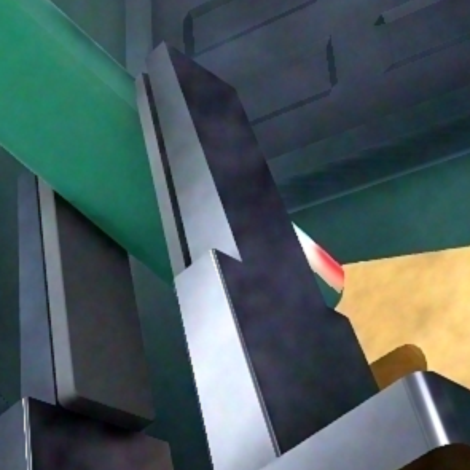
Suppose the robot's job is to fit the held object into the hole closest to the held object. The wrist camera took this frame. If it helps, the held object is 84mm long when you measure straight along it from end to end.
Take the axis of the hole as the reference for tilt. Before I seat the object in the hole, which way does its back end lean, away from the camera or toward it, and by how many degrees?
Away from the camera, by 11 degrees.

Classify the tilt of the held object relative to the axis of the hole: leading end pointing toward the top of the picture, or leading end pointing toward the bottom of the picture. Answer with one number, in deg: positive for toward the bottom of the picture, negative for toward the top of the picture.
1

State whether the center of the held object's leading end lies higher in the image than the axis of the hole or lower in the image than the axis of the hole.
higher

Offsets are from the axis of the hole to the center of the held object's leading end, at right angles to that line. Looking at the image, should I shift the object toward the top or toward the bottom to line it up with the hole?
Shift it toward the bottom of the image.
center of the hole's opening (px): (373, 389)
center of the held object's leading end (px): (301, 316)
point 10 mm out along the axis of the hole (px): (338, 360)
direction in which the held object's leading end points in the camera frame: [0.71, 0.65, 0.29]
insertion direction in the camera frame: [0.66, 0.59, 0.47]
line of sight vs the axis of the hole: 46 degrees
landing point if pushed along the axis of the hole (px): (379, 381)
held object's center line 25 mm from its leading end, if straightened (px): (198, 231)
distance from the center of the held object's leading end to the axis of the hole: 1.7 mm
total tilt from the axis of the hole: 11 degrees
